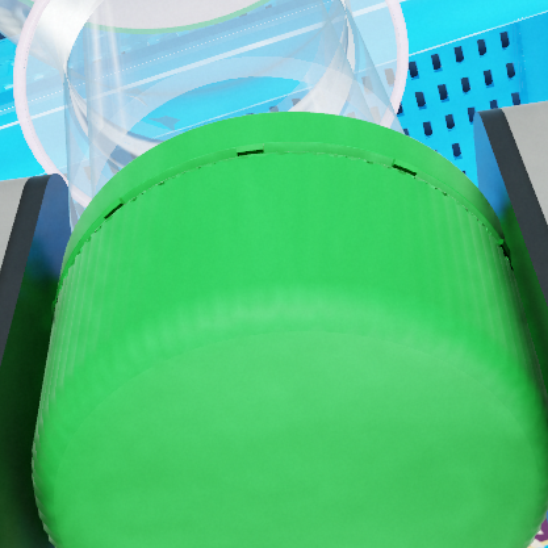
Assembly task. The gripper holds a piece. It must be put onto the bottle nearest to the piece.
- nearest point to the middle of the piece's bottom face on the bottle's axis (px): (260, 265)
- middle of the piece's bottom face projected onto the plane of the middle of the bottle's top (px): (271, 235)
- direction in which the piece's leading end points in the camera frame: [-0.02, -0.49, 0.87]
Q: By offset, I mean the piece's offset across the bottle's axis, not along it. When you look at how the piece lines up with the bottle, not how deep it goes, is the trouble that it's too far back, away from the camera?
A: Yes
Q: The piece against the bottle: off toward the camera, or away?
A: away
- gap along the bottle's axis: 6.4 mm
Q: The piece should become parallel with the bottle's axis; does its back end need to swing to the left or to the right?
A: right
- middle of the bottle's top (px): (246, 205)
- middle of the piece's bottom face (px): (287, 296)
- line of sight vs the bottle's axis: 39°
